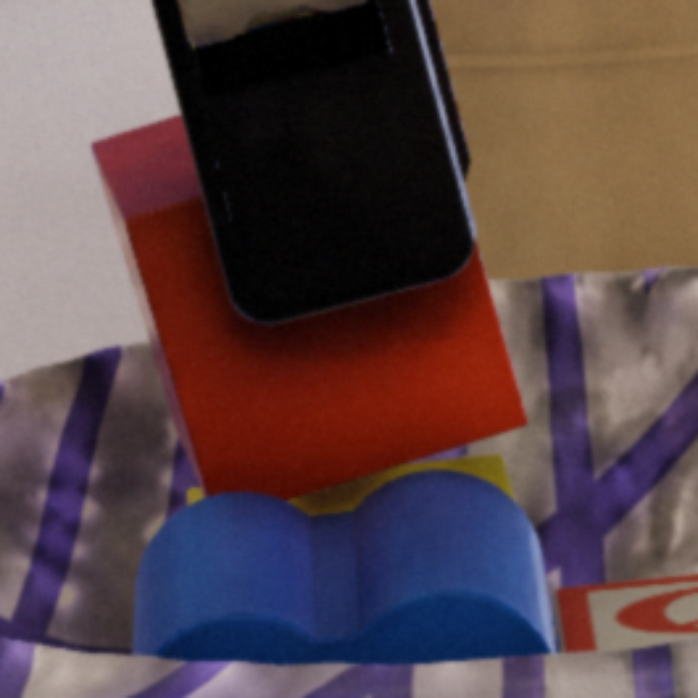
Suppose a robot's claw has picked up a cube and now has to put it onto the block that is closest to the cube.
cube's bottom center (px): [350, 430]
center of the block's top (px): [352, 508]
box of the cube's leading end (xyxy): [177, 339, 530, 524]
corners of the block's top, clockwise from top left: [184, 485], [503, 449], [528, 532], [195, 570]
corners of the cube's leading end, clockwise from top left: [177, 434], [479, 339], [530, 425], [215, 524]
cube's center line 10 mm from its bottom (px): [319, 327]
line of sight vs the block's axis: 75°
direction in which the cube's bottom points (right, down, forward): [0.29, 0.90, 0.32]
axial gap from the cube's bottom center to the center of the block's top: 6.2 mm
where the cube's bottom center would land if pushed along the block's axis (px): [357, 496]
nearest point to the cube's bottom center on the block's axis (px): [345, 442]
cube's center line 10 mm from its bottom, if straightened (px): [339, 321]
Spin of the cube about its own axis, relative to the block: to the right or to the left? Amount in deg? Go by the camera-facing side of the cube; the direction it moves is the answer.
right, 4°
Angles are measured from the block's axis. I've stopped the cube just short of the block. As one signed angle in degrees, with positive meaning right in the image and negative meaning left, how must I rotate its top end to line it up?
10°
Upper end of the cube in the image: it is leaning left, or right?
left
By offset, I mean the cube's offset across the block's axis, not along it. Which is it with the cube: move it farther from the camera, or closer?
Move it closer to the camera, 4.0 mm.
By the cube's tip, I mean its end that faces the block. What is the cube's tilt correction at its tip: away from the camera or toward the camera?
The tip needs 3° toward the camera.
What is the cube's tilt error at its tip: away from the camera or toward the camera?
The tip is off by 3° away from the camera.
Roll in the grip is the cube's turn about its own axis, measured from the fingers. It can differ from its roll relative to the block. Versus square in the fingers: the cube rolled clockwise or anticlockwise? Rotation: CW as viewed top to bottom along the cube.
anticlockwise
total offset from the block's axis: 4.0 mm
